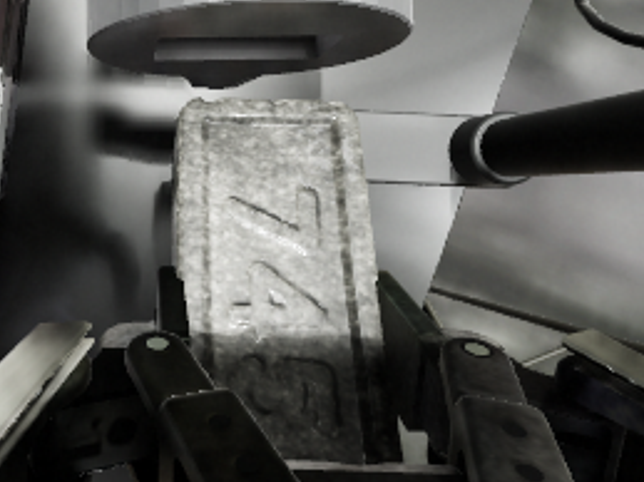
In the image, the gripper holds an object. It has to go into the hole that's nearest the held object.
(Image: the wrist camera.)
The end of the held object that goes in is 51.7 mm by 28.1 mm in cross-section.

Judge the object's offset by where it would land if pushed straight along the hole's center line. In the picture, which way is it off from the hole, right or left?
right

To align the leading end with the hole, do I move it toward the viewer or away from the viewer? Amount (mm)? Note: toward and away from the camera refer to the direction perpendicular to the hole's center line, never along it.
Hard to tell from this view: probably between 13.0 mm toward and 1.0 mm away. A closer look or another angle would help.

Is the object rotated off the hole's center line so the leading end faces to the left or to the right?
Left

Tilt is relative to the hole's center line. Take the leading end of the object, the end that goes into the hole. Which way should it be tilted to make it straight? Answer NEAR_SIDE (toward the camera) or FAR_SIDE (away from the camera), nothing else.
NEAR_SIDE
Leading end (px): (258, 116)
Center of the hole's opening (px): (243, 48)
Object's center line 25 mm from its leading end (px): (263, 194)
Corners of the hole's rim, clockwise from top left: (155, 37), (347, 34), (317, 58), (153, 60)
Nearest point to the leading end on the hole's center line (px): (244, 115)
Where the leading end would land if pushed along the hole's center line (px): (256, 52)
